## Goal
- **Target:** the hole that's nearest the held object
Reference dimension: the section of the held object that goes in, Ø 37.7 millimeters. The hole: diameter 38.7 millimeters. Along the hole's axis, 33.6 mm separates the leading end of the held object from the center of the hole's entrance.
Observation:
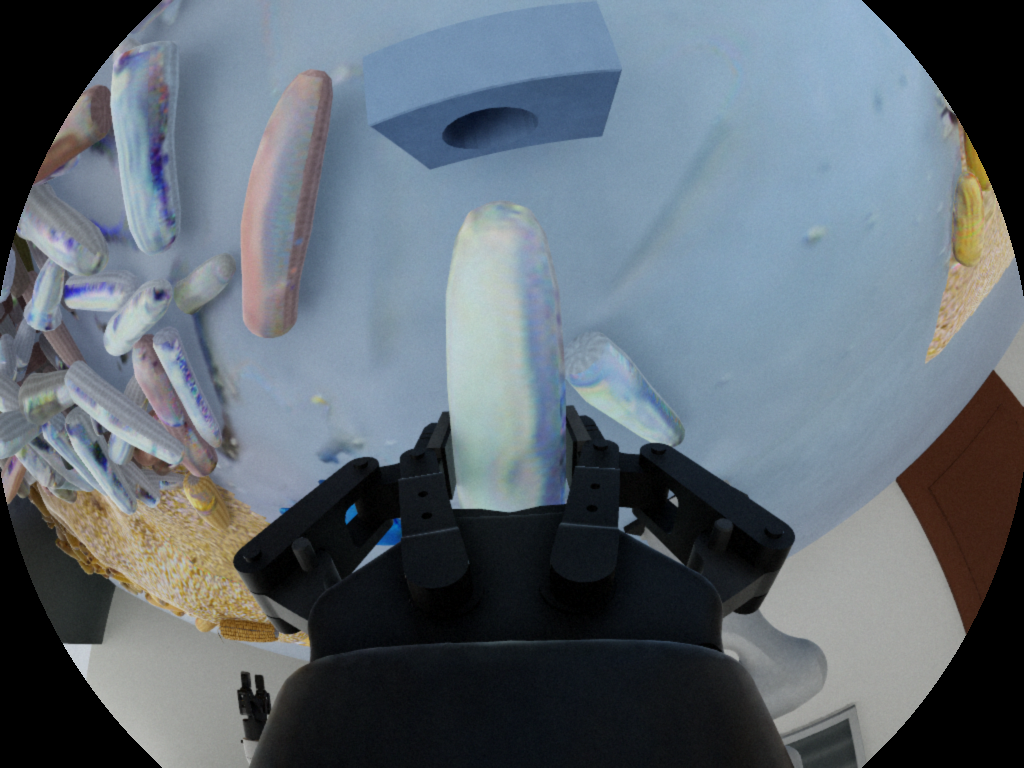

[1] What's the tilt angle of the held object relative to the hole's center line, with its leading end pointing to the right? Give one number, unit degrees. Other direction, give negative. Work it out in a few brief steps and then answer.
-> Leading end at (499, 205)
50 mm back along its center line: (505, 332)
If it were straight, that would be at (521, 329)
The difference has a component of 16.1 px to the left
At about 2.59 px/mm, that's 16.1 / 2.59 = 6.2 mm
Its rear end leans asin(6.2 / 50) = 7° that way, so its leading end points to the right
=> 7
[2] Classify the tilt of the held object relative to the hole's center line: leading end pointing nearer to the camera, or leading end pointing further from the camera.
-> further
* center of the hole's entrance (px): (490, 130)
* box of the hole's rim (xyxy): [442, 107, 538, 148]
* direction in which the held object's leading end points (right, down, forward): [-0.05, -0.99, -0.16]
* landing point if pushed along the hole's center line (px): (485, 130)
